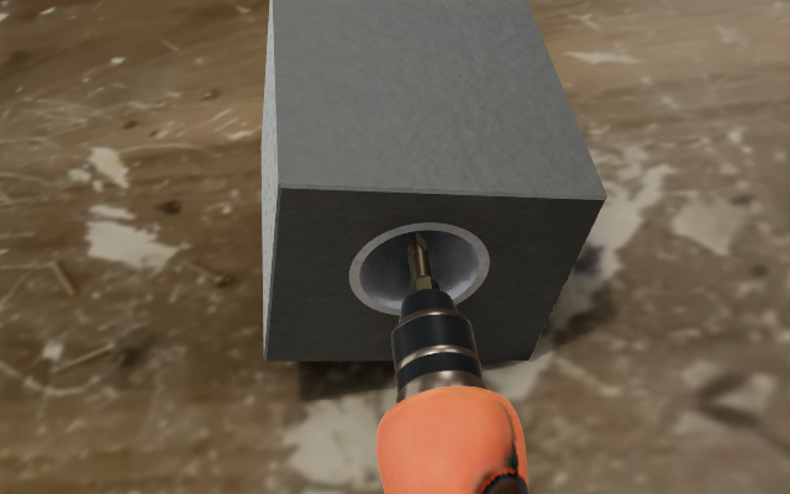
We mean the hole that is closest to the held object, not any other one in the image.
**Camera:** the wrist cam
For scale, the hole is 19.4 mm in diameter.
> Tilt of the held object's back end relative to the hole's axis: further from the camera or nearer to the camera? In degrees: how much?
Further, 1°
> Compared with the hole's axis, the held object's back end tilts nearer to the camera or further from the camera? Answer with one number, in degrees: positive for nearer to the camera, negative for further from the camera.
-1
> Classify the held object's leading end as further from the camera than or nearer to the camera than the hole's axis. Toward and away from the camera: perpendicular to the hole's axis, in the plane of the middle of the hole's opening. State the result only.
Nearer
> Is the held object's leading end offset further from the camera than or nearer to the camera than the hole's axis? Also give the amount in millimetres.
Nearer, 11.5 mm
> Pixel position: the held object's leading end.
[414, 233]
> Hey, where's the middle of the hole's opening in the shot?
[419, 272]
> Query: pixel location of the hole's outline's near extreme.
[412, 231]
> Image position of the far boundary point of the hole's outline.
[426, 308]
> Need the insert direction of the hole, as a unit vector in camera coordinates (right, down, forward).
[-0.12, -0.74, 0.67]
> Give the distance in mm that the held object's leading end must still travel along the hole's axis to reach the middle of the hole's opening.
2.1 mm
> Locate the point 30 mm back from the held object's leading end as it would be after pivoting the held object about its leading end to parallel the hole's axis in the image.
[446, 408]
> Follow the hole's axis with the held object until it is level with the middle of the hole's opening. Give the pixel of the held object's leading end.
[413, 223]
